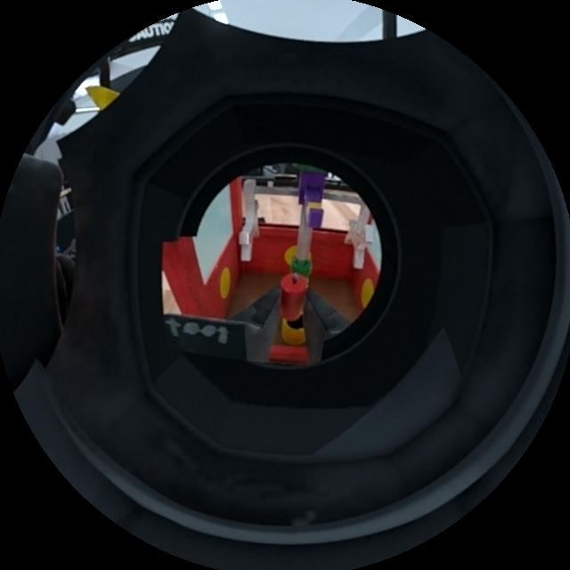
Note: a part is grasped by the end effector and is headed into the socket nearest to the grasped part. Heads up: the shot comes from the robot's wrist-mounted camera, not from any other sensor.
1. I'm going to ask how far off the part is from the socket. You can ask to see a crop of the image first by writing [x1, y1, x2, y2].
[220, 220, 350, 350]
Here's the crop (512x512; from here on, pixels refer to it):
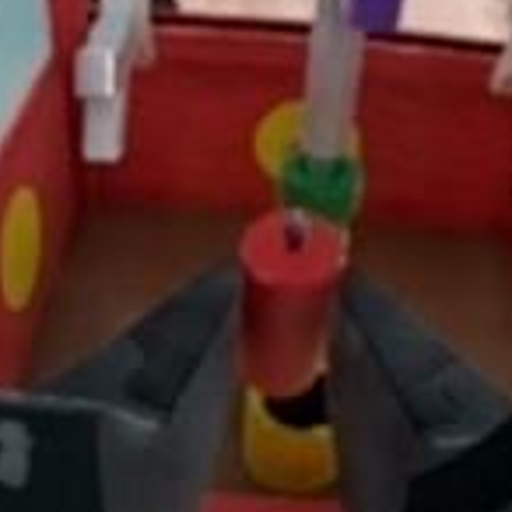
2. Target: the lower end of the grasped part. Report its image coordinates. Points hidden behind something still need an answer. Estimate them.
(277, 362)
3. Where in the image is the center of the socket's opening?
(301, 397)
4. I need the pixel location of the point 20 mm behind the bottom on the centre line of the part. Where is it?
(286, 295)
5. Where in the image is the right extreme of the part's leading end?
(318, 368)
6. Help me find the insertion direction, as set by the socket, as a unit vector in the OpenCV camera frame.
[-0.05, 0.74, 0.67]
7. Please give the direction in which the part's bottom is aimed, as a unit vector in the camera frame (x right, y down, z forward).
[-0.04, 0.61, 0.79]
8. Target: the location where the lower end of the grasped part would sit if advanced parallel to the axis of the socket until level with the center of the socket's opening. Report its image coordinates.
(272, 410)
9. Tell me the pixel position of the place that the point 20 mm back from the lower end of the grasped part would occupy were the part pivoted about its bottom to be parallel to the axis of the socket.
(287, 278)
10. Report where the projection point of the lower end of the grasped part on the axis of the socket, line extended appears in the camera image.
(309, 348)
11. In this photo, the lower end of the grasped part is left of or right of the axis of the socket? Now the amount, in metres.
0.005 m left
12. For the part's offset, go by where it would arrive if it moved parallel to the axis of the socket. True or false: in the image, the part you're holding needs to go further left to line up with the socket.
False
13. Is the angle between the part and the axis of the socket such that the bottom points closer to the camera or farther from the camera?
farther
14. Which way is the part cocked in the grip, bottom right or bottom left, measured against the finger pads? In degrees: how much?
0°
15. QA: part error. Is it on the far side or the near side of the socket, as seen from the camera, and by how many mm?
Near side, 4 mm
